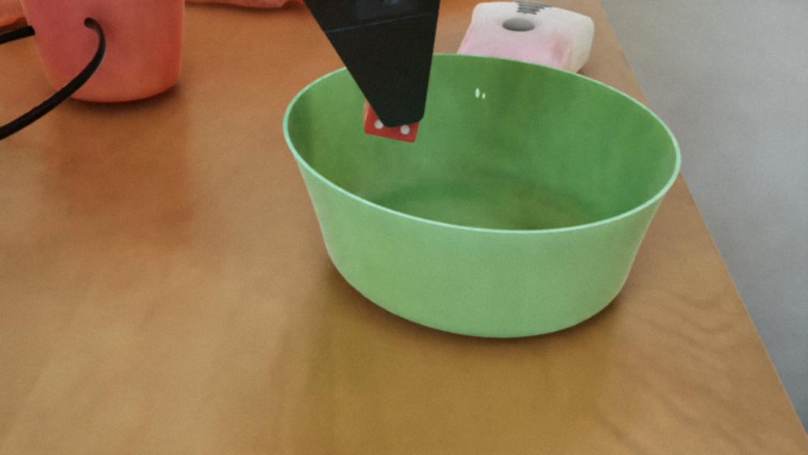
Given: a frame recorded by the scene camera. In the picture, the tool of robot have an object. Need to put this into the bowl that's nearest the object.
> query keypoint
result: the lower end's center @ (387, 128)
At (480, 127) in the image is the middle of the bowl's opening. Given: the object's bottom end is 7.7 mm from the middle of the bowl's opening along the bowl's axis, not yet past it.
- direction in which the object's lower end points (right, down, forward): [-0.24, 0.86, 0.46]
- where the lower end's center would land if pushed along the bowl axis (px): (386, 153)
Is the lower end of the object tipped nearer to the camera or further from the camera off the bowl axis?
nearer
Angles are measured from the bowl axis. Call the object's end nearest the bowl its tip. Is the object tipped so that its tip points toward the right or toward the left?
Its tip points toward the left.
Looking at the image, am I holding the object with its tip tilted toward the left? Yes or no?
Yes
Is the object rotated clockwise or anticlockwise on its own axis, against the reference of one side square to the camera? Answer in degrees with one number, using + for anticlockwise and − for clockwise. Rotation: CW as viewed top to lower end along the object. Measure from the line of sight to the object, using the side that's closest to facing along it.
9
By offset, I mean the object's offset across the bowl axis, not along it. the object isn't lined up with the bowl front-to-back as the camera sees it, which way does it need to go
back, away from the camera
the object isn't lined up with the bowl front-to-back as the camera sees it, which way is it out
forward, toward the camera
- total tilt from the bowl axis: 11°
